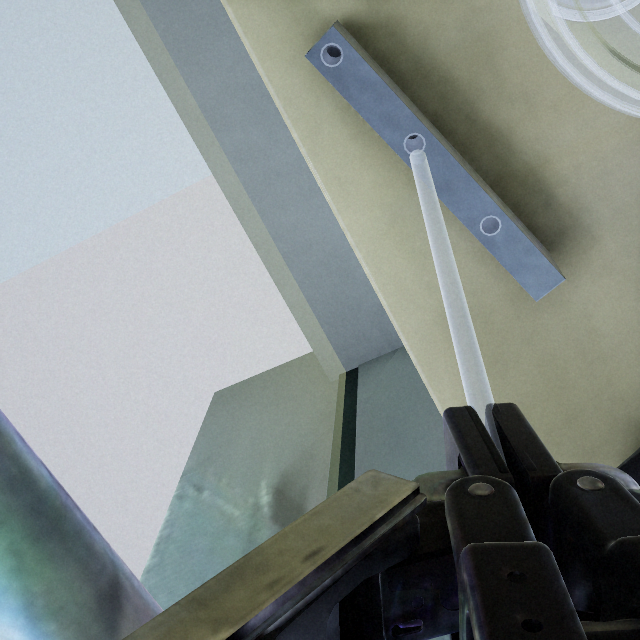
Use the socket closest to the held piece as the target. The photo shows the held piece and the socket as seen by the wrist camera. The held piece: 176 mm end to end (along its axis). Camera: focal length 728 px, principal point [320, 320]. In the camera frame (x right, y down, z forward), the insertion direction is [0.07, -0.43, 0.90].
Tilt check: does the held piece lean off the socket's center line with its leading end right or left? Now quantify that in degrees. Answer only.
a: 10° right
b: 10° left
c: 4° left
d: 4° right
c
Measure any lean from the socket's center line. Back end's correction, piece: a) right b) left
b
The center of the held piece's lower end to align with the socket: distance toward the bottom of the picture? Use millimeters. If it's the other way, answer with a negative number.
-3
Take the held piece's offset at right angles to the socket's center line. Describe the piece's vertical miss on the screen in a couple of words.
Too far down
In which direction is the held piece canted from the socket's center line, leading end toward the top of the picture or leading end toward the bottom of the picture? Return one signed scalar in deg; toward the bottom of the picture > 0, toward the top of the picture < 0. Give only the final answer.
-12
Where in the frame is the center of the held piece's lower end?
[417, 157]
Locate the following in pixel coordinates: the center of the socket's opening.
[414, 144]
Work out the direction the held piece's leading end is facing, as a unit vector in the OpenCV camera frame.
[-0.01, -0.62, 0.79]
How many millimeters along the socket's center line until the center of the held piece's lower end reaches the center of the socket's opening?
Unclear from nearly end-on: about 0 to 27 mm. A side view would help.
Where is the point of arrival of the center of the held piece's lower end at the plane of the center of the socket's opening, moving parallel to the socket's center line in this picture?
[416, 153]
